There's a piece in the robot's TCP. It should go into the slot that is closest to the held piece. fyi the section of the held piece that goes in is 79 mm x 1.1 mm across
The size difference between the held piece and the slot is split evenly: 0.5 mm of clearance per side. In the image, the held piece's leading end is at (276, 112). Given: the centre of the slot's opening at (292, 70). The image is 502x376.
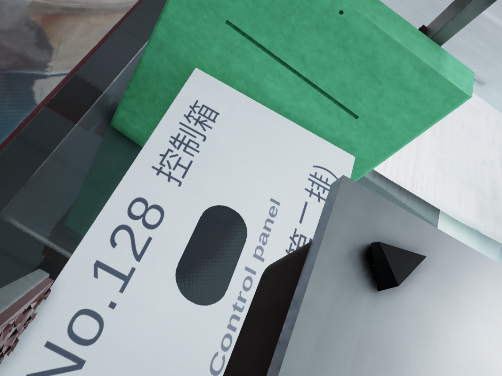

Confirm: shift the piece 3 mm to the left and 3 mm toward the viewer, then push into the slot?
Not yet. That move goes the wrong way. Swing the piece's rear end 4 degrees to the left, pivoting on its leading end. Turn it 5 degrees clockwise, as seen from its rear end. Shift the piece 3 mm to the left and 3 mm away from the viewer. Then guide it straight in.
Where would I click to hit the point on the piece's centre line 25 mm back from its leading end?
(258, 152)
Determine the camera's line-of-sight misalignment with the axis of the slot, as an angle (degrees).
36 degrees
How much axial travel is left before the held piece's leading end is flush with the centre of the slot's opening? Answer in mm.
37 mm
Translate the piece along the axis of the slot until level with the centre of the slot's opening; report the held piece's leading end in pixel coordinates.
(300, 67)
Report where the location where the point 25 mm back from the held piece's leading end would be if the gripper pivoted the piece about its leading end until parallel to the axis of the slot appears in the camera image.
(255, 149)
